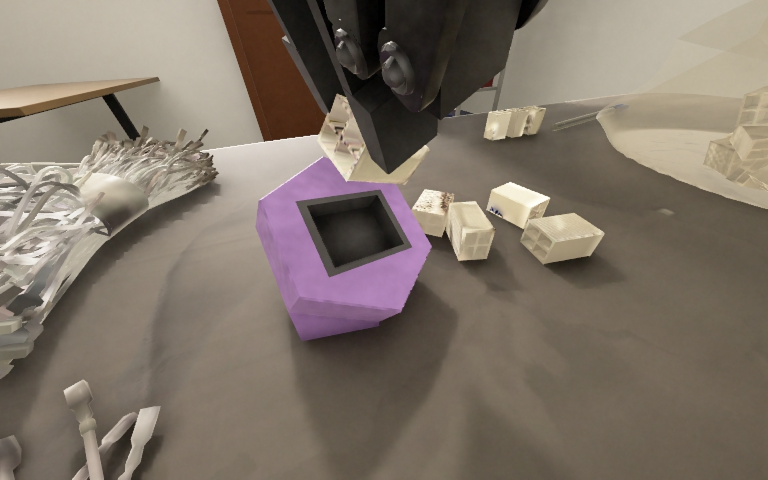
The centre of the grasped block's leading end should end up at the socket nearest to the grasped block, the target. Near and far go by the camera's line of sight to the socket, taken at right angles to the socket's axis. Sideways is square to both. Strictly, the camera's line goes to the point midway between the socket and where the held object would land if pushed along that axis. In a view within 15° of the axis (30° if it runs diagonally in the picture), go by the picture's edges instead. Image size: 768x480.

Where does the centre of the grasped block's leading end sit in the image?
[364, 164]
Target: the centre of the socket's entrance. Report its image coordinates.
[358, 226]
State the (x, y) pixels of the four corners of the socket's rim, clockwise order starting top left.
[306, 205], [377, 194], [404, 244], [334, 267]
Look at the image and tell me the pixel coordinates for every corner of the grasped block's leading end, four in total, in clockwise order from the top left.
[316, 140], [376, 152], [404, 185], [346, 181]
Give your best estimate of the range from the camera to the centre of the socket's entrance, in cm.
8.4 cm
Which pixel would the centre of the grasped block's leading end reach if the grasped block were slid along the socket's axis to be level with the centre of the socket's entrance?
[345, 197]
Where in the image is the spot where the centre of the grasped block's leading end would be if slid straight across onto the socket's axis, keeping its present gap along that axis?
[381, 197]
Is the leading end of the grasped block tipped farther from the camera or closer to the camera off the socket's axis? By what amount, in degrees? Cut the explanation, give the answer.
15° closer
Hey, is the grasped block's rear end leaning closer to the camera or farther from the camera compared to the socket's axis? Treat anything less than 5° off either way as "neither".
Farther
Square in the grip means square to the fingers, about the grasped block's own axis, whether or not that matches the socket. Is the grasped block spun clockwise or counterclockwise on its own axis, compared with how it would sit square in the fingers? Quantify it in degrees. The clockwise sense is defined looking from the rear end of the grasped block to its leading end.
1° clockwise
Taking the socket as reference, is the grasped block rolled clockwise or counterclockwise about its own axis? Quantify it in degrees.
0°
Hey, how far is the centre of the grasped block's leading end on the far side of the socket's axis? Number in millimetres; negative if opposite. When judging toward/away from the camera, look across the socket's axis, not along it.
+7.5
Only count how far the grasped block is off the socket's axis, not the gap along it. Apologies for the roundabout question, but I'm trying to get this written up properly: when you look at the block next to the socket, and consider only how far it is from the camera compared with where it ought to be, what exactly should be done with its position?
Move it closer to the camera
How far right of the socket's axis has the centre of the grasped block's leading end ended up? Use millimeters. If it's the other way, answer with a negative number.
-9.5
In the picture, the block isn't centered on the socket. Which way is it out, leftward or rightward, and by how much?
Leftward, 9.5 mm
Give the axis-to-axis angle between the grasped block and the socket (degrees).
15
